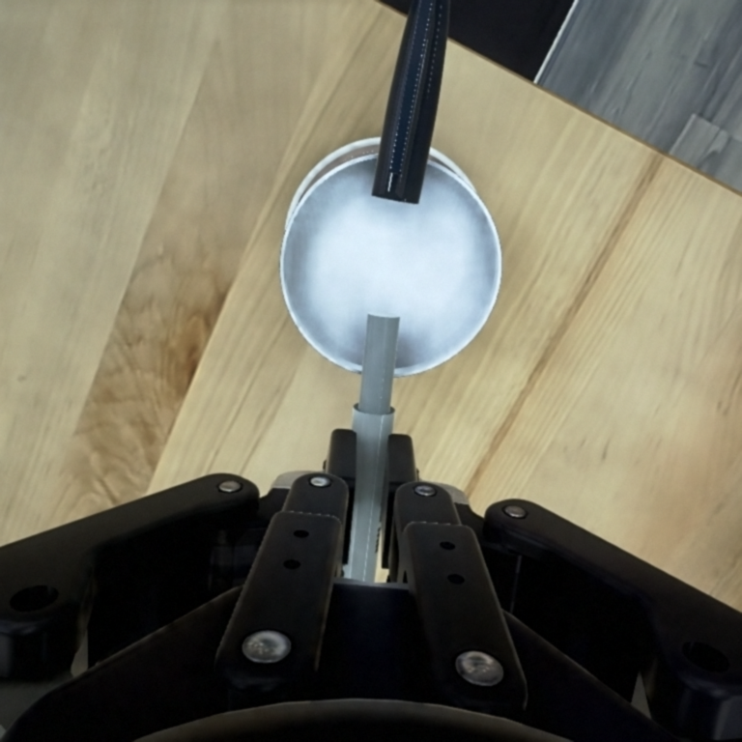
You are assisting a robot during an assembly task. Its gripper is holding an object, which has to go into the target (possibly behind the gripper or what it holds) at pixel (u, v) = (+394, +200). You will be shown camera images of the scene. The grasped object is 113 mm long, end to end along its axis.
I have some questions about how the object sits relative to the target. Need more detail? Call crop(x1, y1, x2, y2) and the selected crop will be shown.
crop(200, 140, 550, 490)
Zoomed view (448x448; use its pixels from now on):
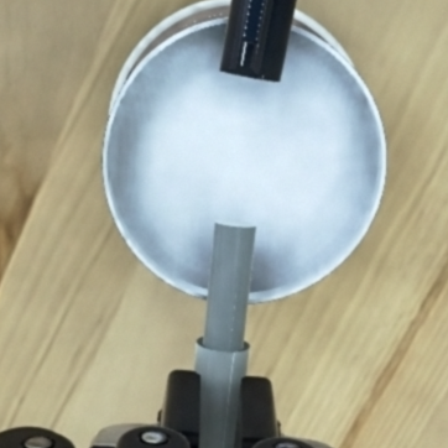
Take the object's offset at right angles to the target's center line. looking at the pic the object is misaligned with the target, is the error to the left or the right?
to the right
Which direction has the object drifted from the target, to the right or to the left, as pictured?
It has drifted to the right.
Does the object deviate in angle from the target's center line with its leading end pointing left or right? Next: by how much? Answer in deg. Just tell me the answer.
5 deg left
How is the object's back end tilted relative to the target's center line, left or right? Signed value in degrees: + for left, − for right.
-5
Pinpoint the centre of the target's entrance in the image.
(249, 77)
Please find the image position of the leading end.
(235, 223)
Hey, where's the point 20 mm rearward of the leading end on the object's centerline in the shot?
(226, 314)
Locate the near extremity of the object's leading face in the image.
(235, 226)
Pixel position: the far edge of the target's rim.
(249, 77)
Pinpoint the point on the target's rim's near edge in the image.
(249, 77)
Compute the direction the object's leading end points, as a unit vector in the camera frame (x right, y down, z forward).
[0.10, -0.97, -0.24]
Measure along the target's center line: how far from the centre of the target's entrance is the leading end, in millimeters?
29.7 mm
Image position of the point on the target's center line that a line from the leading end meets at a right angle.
(222, 222)
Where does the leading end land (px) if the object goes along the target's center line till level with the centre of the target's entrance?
(262, 80)
